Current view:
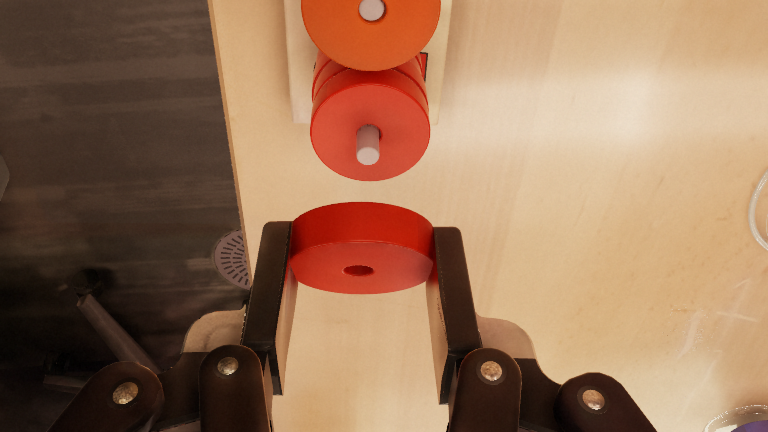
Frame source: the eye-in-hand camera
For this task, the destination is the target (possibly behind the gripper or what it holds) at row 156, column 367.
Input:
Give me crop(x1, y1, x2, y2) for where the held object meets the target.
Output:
crop(200, 140, 440, 380)
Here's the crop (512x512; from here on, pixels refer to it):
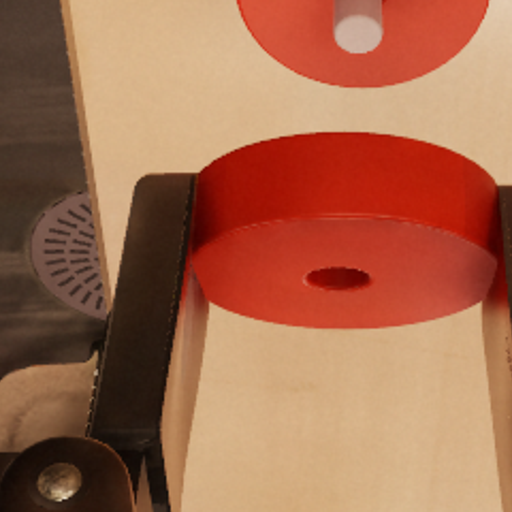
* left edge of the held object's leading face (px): (189, 198)
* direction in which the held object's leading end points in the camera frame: [-0.01, -0.90, 0.43]
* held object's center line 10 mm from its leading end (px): (344, 278)
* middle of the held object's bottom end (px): (345, 199)
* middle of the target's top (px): (358, 35)

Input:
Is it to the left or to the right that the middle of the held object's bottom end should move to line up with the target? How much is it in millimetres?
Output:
right, 2 mm

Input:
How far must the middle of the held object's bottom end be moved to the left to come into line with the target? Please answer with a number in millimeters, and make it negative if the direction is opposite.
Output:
-2
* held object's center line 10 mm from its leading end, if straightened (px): (345, 260)
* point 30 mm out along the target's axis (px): (360, 185)

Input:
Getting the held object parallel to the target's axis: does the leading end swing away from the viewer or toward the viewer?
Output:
away

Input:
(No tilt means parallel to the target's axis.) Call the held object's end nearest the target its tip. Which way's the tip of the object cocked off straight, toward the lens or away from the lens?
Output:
Toward
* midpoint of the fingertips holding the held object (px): (344, 228)
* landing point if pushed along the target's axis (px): (344, 23)
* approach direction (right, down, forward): [-0.03, -0.68, 0.73]

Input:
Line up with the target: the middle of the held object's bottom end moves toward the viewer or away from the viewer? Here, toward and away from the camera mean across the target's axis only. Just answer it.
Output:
away

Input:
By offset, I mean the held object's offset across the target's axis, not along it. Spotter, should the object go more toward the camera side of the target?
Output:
No
